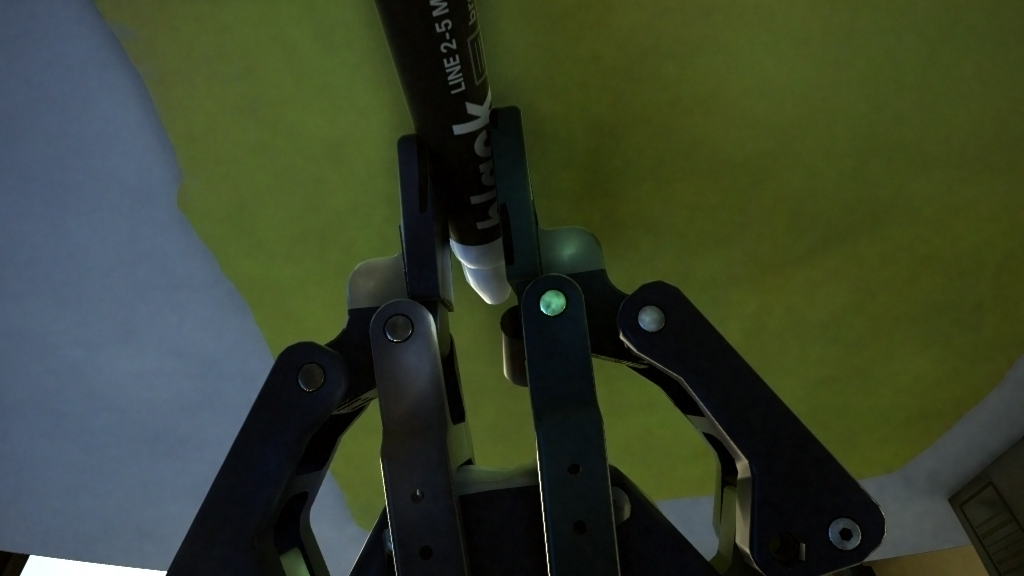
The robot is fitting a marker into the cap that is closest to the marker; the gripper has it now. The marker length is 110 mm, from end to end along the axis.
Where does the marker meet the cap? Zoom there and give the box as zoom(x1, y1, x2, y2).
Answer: zoom(370, 130, 680, 440)
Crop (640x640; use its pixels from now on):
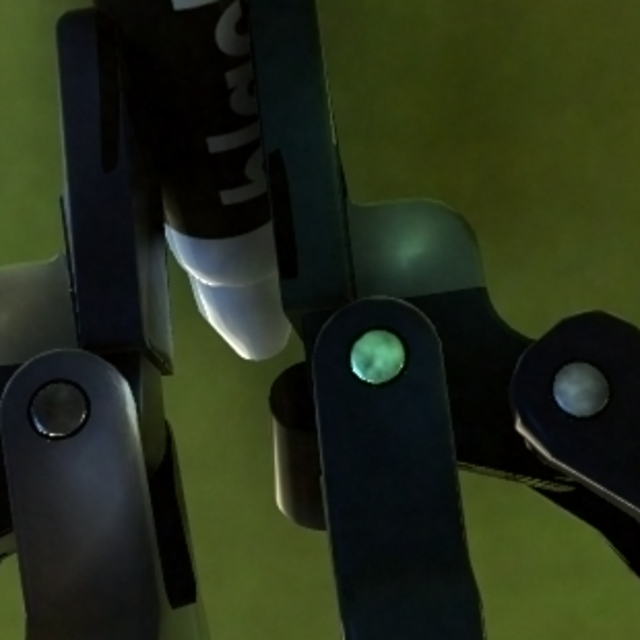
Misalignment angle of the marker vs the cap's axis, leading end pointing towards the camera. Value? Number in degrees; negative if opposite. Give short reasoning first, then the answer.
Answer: If it were straight, the marker would be seen about 44° from end-on
It's seen about 41° from end-on
Its rear end leans 44 - 41 = 3° nearer to the camera, so its leading end points further from the camera
So: -3
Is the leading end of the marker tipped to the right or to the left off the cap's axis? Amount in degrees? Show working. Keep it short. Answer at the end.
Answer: Leading end at (260,338)
50 mm back along its center line: (190,45)
If it were straight, that would be at (204,32)
The difference has a component of 16.2 px to the left
At about 9.03 px/mm, that's 16.2 / 9.03 = 1.8 mm
Its rear end leans asin(1.8 / 50) = 2° that way, so its leading end points to the right
So: 2° right
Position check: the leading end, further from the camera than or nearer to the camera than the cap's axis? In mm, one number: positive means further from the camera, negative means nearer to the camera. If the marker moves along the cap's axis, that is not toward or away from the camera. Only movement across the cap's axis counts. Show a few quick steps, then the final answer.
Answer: Leading end at (260,338), cap at (316,395)
Gap along the axis ≈ 17.8 mm
Pushed straight in, it lands at (274,417)
Its miss has a component of 15.7 px nearer to the camera
Scale that way ≈ 4.96 px/mm
Offset = 15.7 / 4.96 = 3.2 mm
So: -3.2
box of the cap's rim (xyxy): [269, 360, 363, 432]
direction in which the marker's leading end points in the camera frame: [0.13, 0.65, 0.75]
